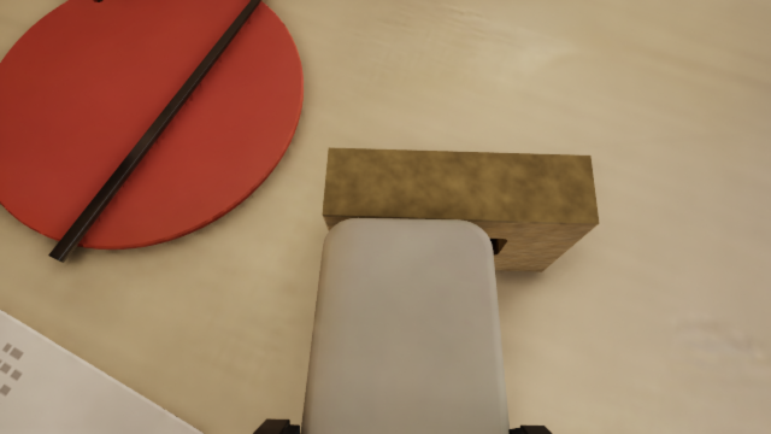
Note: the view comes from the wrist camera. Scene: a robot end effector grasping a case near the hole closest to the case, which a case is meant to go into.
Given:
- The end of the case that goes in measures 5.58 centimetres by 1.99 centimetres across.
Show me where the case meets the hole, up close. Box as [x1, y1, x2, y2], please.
[250, 4, 680, 434]
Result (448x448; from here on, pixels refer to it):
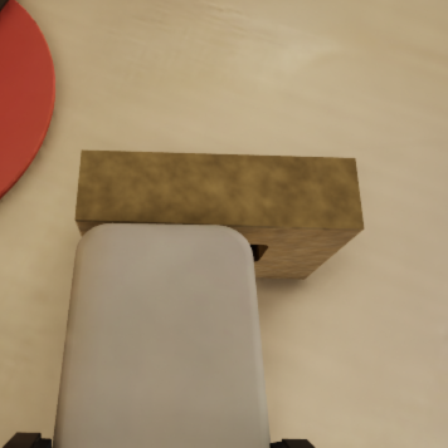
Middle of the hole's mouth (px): [187, 251]
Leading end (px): [163, 236]
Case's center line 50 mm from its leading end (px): [161, 387]
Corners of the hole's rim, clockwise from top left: [110, 239], [270, 244], [257, 262], [114, 257]
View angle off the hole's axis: 72°
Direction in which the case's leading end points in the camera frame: [0.04, -0.85, 0.53]
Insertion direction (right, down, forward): [0.04, -0.93, 0.36]
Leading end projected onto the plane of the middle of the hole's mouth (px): [164, 227]
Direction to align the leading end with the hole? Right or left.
Right
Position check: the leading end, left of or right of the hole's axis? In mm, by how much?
Left, 8.7 mm
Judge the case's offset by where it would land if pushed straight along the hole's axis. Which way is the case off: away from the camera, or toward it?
toward
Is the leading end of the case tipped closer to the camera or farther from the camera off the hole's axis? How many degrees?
Farther, 11°
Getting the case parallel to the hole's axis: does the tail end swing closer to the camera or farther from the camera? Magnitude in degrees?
Farther, 11°
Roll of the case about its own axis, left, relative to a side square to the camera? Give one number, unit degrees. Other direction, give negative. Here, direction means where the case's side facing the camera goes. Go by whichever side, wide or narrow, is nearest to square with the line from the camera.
0
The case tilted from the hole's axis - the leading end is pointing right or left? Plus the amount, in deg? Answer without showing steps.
Left, 1°
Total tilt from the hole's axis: 11°
